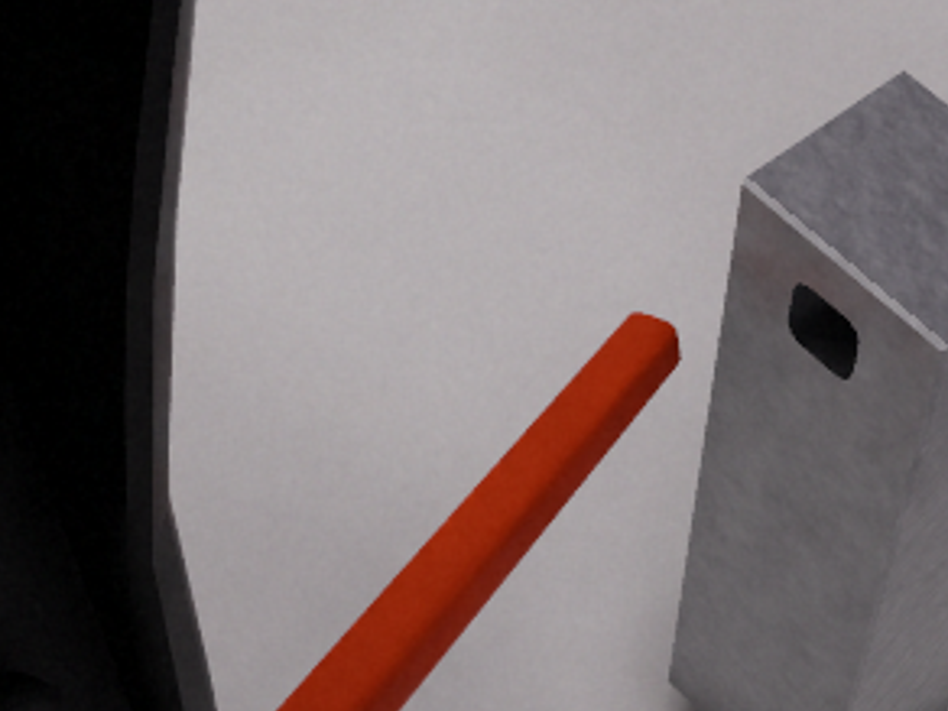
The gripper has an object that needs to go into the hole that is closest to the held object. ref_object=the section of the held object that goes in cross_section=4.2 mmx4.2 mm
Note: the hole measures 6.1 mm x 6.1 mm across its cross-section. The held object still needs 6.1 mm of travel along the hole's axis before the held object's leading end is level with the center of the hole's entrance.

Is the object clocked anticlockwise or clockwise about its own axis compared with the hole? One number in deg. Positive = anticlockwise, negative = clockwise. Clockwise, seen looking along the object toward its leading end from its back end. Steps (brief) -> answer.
Across its leading end, its midline runs from (633, 325) to (683, 343)
Matched to the hole, that would run from (633, 320) to (683, 347)
So it's rolled about 13° anticlockwise
Final answer: +13
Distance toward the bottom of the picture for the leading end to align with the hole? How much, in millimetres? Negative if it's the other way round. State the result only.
+6.2
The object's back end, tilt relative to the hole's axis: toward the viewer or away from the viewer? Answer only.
Toward
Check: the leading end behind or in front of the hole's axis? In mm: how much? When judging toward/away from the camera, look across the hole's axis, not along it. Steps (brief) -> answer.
Leading end at (658, 334), hole at (823, 331)
Gap along the axis ≈ 6.1 mm
Pushed straight in, it lands at (723, 289)
Its miss has a component of 56.4 px away from the viewer
Scale that way ≈ 7.38 px/mm
Offset = 56.4 / 7.38 = 7.6 mm
Final answer: 7.6 mm behind
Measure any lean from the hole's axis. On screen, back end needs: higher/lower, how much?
Higher, 12°
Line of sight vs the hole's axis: 60°
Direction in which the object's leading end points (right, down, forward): [0.54, -0.62, 0.57]
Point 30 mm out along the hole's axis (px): (476, 581)
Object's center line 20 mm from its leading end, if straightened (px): (431, 492)
